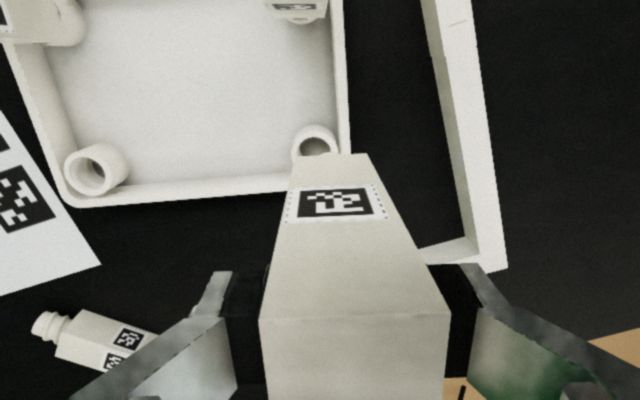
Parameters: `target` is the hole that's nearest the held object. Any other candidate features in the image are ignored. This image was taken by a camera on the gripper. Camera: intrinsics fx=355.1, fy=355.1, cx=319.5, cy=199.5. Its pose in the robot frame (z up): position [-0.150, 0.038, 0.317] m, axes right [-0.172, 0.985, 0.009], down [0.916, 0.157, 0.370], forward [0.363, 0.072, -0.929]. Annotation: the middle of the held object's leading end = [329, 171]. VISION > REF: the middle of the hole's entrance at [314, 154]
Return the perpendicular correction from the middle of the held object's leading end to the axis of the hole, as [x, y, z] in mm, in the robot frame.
[10.7, -6.7, 0.0]
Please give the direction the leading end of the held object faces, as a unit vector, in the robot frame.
[0.00, 0.00, -1.00]
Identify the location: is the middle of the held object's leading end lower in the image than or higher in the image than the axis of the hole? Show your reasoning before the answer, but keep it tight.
Leading end at [329, 171], hole at [314, 154]
Gap along the axis ≈ 69.4 mm
Pushed straight in, it lands at [326, 141]
Its miss has a component of 13.6 px up in the image
Scale that way ≈ 1.44 px/mm
Offset = 13.6 / 1.44 = 9.4 mm
Answer: higher
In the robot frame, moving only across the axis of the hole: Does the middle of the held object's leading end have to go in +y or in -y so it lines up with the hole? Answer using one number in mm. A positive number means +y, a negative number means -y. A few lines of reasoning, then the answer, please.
Move right ≈ -8.4 mm, along [-0.17, 0.99, 0.00]
Move down in the image ≈ 9.4 mm, along [0.99, 0.17, 0.00]
y: -8.4 × 0.99 + 9.4 × 0.17 = -6.7 mm
Answer: -6.7
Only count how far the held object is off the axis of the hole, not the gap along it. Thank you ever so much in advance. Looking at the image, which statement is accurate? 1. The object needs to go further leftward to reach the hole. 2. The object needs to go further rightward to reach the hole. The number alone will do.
1
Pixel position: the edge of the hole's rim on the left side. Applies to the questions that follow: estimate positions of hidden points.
[296, 154]
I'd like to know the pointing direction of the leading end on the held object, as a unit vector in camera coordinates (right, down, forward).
[-0.01, -0.37, 0.93]
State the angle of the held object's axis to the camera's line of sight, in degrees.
17°
